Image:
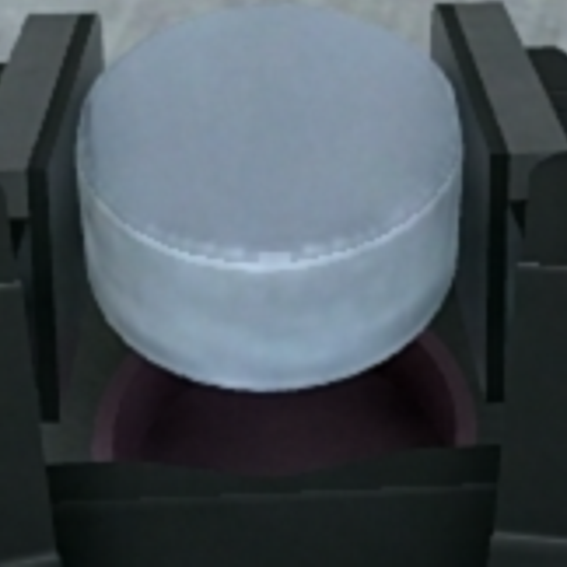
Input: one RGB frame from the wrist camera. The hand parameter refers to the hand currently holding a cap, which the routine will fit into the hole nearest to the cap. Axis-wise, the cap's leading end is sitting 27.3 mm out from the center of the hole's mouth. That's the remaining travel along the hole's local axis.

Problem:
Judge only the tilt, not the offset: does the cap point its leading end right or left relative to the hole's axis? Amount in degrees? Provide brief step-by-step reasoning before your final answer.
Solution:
Leading end at (273, 248)
10 mm back along its center line: (271, 168)
If it were straight, that would be at (268, 167)
The difference has a component of 3.0 px right
At about 11.01 px/mm, that's 3.0 / 11.01 = 0.3 mm
Its tail end leans asin(0.3 / 10) = 2° that way, so its leading end points left
So: left, 2°
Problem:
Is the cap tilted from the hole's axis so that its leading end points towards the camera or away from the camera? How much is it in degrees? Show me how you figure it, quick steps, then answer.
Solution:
If it were straight, the cap would be seen about 46° from end-on
It's seen about 44° from end-on
Its tail end leans 46 - 44 = 2° towards the camera, so its leading end points away from the camera
So: away, 2°
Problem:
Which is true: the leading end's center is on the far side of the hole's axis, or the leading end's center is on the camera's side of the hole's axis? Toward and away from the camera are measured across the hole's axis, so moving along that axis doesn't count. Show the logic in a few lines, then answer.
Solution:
Leading end at (273, 248), hole at (285, 424)
Gap along the axis ≈ 27.3 mm
Pushed straight in, it lands at (285, 445)
Its miss has a component of 20.7 px towards the camera
Scale that way ≈ 8.03 px/mm
Offset = 20.7 / 8.03 = 2.6 mm
So: camera's side
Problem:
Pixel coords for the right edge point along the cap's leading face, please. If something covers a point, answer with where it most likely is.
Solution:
(455, 237)
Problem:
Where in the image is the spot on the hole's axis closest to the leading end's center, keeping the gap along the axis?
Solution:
(273, 228)
